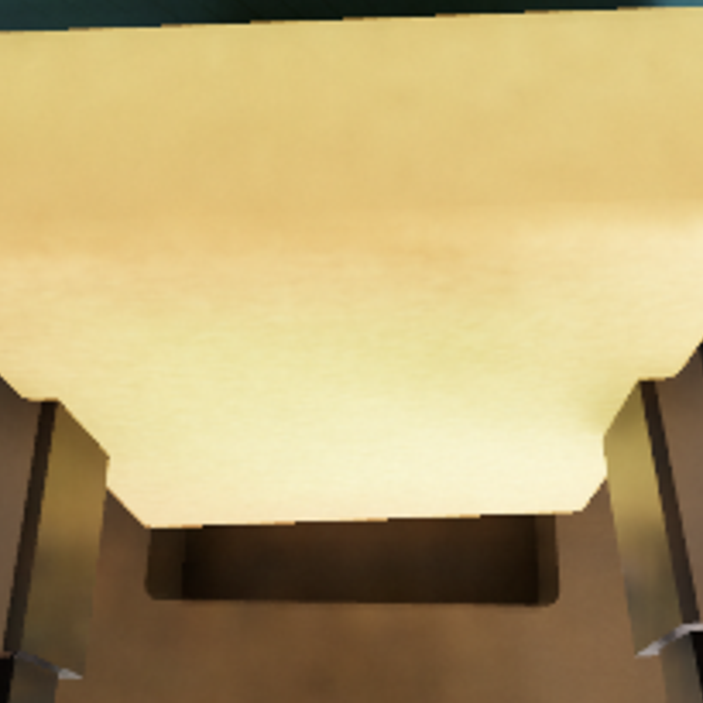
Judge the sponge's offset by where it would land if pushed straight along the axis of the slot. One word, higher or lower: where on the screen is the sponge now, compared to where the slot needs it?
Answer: higher
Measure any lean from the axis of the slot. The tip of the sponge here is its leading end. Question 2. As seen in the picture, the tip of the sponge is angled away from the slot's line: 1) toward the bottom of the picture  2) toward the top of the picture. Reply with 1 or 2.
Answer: 1
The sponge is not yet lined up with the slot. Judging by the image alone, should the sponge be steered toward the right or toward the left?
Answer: Toward the left
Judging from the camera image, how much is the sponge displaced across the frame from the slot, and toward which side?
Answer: 2.9 mm toward the right
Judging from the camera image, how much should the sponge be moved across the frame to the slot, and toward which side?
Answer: 2.9 mm toward the left
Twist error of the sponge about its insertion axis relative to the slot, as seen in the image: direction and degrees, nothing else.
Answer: counterclockwise 2.6°
